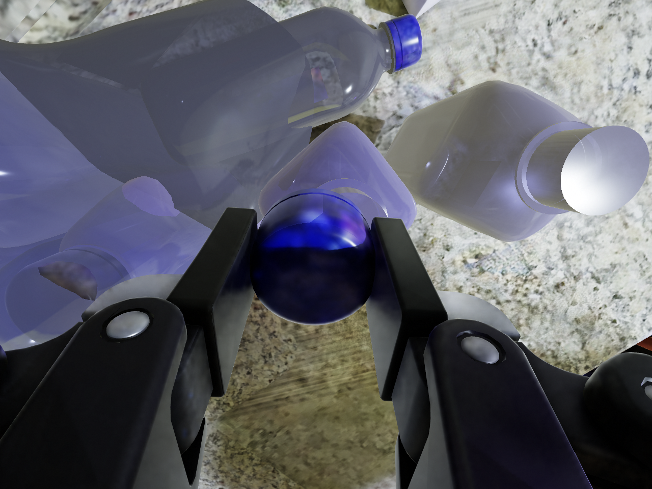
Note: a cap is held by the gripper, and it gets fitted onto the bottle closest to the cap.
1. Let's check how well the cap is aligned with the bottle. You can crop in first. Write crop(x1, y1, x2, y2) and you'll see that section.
crop(170, 80, 440, 350)
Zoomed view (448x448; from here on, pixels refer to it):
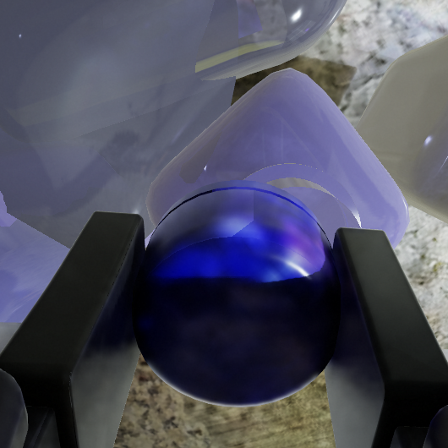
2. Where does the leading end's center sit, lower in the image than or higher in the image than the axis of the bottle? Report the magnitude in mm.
Higher, 0.5 mm
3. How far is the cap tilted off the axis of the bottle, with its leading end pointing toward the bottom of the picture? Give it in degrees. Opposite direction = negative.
-14
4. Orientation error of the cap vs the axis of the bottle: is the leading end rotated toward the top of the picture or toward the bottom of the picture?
Up
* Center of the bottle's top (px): x=295, y=257
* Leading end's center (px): x=240, y=267
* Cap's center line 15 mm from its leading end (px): x=237, y=317
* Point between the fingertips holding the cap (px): x=240, y=276
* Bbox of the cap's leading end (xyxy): [148, 179, 332, 341]
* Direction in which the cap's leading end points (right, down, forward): [-0.01, -0.49, 0.87]
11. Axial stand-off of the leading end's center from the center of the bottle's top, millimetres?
Unclear when looking along the axis: about 4 to 15 mm. A look from the side would settle it.
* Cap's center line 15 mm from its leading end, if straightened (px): x=238, y=295
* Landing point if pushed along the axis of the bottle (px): x=241, y=254
